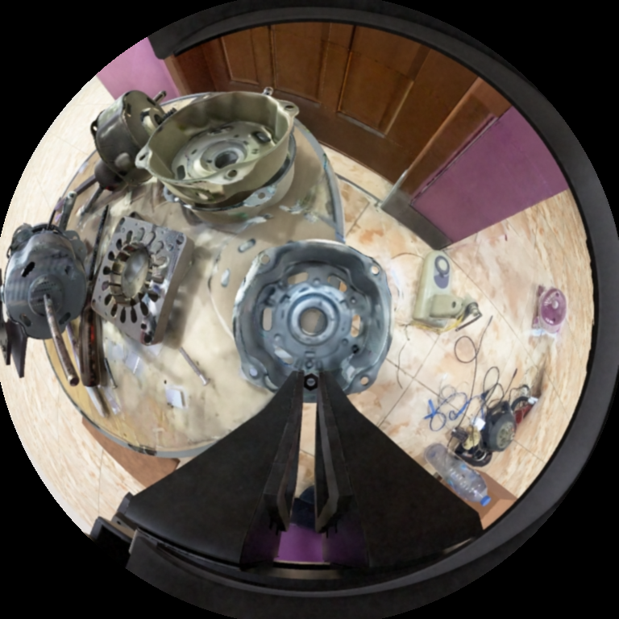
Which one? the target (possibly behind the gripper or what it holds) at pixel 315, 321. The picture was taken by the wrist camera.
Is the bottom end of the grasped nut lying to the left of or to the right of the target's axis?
Left
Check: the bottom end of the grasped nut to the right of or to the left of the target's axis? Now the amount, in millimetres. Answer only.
Left, 3.2 mm
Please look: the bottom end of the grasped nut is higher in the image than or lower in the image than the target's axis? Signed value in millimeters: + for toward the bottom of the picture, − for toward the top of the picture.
+26.4
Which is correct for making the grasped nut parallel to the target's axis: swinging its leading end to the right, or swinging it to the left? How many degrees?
Can't tell exactly from this view: somewhere between 31° left and 8° right. I'd look again from closer, or from another side.
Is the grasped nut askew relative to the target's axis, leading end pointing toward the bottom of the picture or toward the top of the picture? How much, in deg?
Unclear from this view: probably between 15° up and 24° down. I'd look again from closer, or from another side.
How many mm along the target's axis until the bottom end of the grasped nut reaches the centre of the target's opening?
Hard to tell when looking along the axis: roughly 13 to 26 mm. A side view would settle it.
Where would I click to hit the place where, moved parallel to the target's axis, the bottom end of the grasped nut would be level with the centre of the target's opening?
(309, 371)
